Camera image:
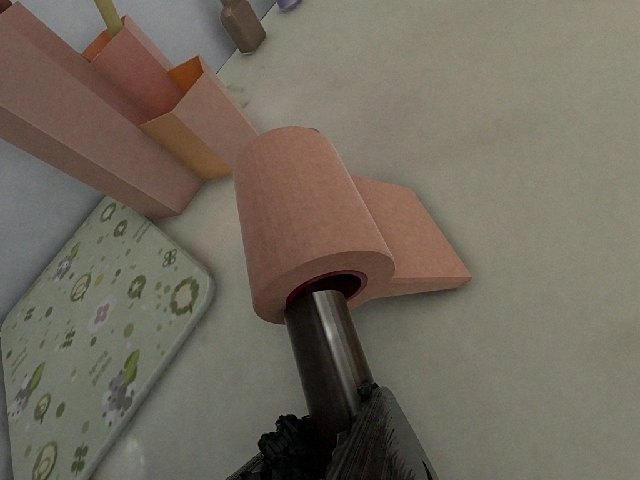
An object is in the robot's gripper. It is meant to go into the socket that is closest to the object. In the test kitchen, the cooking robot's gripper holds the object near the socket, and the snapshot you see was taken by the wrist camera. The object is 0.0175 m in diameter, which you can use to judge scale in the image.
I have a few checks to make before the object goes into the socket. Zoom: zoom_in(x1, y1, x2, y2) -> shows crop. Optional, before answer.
zoom_in(200, 270, 410, 480)
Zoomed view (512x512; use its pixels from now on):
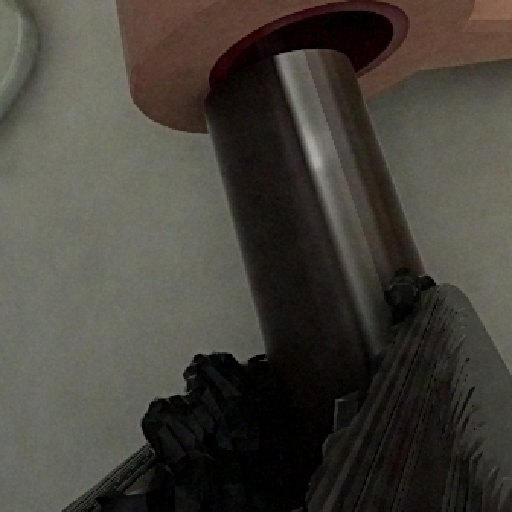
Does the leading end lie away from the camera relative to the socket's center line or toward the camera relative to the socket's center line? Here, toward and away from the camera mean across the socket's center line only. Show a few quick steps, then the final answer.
Leading end at [278, 88], socket at [311, 57]
Gap along the axis ≈ 0.3 mm
Pushed straight in, it lands at [278, 86]
Its miss has a component of 17.1 px away from the camera
Scale that way ≈ 3.54 px/mm
Offset = 17.1 / 3.54 = 4.8 mm
So: Away
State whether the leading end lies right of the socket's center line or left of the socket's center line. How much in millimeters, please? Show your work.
Leading end at [278, 88], socket at [311, 57]
Gap along the axis ≈ 0.3 mm
Pushed straight in, it lands at [278, 86]
Its miss has a component of 40.6 px left
Scale that way ≈ 9.04 px/mm
Offset = 40.6 / 9.04 = 4.5 mm
So: 4.5 mm left
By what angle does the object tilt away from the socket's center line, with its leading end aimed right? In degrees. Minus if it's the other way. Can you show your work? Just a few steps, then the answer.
Leading end at [278, 88]
20 mm back along its center line: [336, 277]
If it were straight, that would be at [334, 278]
The difference has a component of 2.7 px right
At about 10.41 px/mm, that's 2.7 / 10.41 = 0.3 mm
Its back end leans asin(0.3 / 20) = 1° that way, so its leading end points left
So: -1
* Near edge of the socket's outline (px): [302, 19]
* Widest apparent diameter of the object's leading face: 155 px
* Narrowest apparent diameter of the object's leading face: 60 px
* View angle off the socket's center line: 67°
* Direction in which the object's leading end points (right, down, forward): [-0.29, -0.77, 0.57]
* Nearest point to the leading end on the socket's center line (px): [312, 59]
